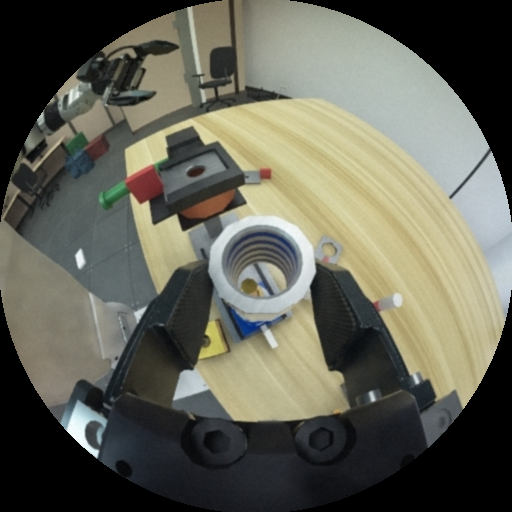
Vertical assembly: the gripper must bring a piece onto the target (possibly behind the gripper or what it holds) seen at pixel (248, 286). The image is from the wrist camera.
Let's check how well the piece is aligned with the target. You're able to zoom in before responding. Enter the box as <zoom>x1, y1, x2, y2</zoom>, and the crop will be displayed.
<zoom>210, 240, 310, 340</zoom>
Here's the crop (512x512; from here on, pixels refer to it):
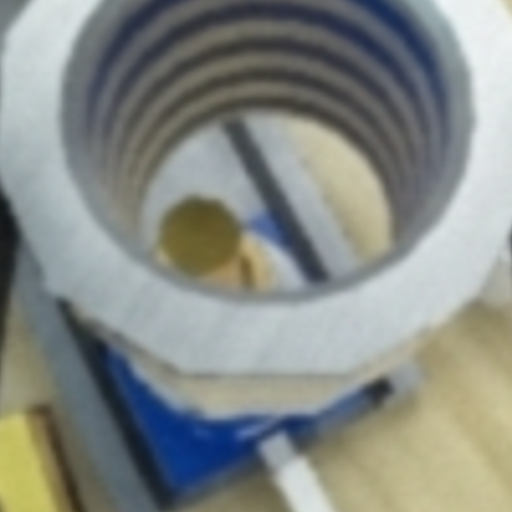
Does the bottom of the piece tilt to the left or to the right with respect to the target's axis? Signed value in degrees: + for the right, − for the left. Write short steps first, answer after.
Bottom at (265, 234)
30 mm back along its center line: (266, 154)
If it were straight, that would be at (271, 158)
The difference has a component of 5.2 px to the left
At about 10.36 px/mm, that's 5.2 / 10.36 = 0.5 mm
Its back end leans asin(0.5 / 30) = 1° that way, so its bottom points to the right
Answer: 1
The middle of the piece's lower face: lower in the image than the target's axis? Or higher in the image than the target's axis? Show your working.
Bottom at (265, 234), target at (199, 235)
Gap along the axis ≈ 12.1 mm
Pushed straight on, it lands at (264, 255)
Its miss has a component of 19.5 px toward the bottom of the picture
Scale that way ≈ 6.88 px/mm
Offset = 19.5 / 6.88 = 2.8 mm
Answer: lower
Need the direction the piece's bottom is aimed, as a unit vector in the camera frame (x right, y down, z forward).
[0.03, 0.41, 0.91]
